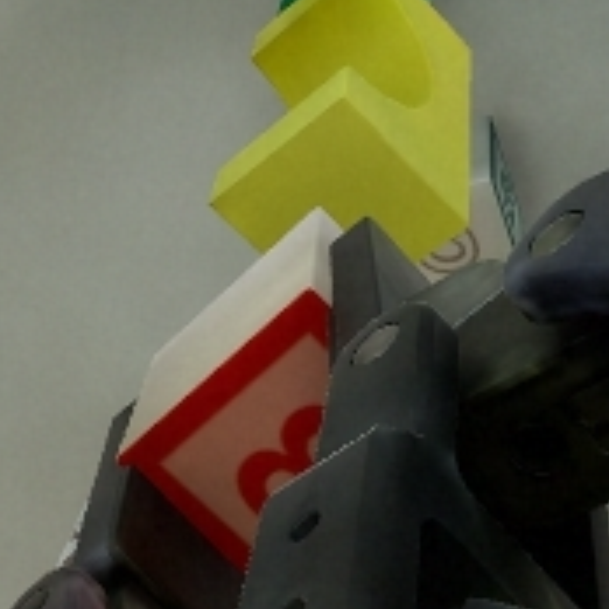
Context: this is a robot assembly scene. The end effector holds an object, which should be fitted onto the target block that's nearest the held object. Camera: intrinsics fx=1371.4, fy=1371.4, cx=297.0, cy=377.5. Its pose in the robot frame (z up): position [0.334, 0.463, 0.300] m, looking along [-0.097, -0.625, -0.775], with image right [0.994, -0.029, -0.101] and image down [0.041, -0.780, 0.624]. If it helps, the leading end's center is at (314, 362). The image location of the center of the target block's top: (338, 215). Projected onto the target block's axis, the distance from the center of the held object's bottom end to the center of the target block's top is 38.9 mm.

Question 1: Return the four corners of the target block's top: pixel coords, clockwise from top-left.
(205, 205), (344, 93), (472, 225), (332, 323)
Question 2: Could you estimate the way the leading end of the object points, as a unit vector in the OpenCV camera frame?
[0.04, -0.40, 0.92]
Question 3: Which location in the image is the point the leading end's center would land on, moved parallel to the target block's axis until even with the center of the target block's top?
(338, 204)
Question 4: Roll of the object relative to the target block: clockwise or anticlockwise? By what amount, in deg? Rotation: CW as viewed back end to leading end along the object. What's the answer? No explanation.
1.4 degrees anticlockwise
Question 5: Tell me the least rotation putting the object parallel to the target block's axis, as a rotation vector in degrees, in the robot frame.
[15, -4, 0]
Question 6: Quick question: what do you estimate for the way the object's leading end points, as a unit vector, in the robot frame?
[-0.06, -0.26, -0.96]
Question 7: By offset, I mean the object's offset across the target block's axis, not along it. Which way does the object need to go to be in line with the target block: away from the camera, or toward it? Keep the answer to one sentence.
It needs to go away from the camera.
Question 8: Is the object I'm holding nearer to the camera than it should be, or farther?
It's nearer than it should be.
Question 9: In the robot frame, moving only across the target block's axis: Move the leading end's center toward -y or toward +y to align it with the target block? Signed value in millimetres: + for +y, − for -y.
-2.0
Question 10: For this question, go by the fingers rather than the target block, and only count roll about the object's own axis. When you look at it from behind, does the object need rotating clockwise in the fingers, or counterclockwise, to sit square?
clockwise
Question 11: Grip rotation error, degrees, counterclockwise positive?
+2.9°
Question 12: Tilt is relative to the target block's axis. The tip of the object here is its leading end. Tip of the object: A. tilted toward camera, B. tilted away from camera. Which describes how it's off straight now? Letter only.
B
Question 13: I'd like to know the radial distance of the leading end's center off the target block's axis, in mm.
2.0
